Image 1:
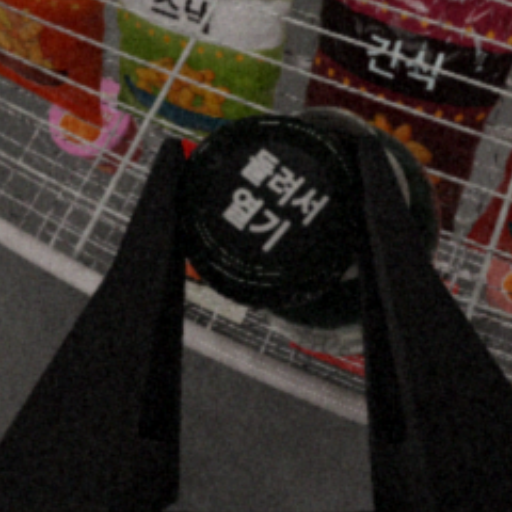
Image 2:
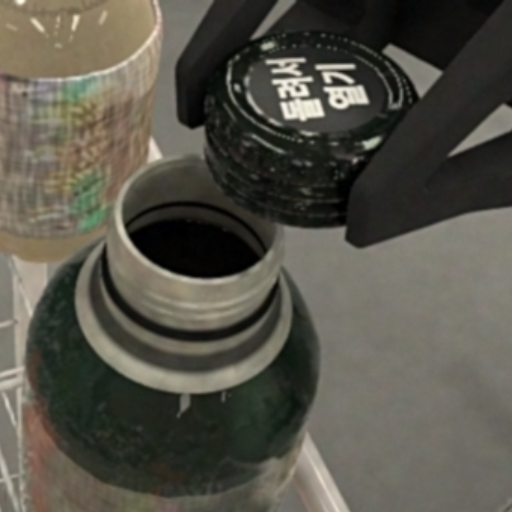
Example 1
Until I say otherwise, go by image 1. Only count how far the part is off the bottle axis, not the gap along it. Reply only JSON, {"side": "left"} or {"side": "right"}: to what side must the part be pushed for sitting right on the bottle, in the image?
{"side": "right"}
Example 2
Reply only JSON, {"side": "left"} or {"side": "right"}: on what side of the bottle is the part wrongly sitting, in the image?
{"side": "left"}
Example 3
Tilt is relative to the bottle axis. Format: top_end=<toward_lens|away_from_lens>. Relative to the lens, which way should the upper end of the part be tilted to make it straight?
top_end=away_from_lens
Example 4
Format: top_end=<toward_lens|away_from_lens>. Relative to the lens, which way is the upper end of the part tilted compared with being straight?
top_end=toward_lens
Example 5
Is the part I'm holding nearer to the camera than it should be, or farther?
It's nearer than it should be.
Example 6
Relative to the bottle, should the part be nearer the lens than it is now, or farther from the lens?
Farther
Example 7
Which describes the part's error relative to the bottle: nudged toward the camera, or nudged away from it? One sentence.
It's nudged toward the camera.
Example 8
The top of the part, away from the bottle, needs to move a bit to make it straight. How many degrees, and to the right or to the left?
7° to the left
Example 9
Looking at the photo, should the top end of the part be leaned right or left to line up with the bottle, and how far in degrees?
Left, 7°
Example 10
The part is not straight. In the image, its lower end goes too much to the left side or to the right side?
left
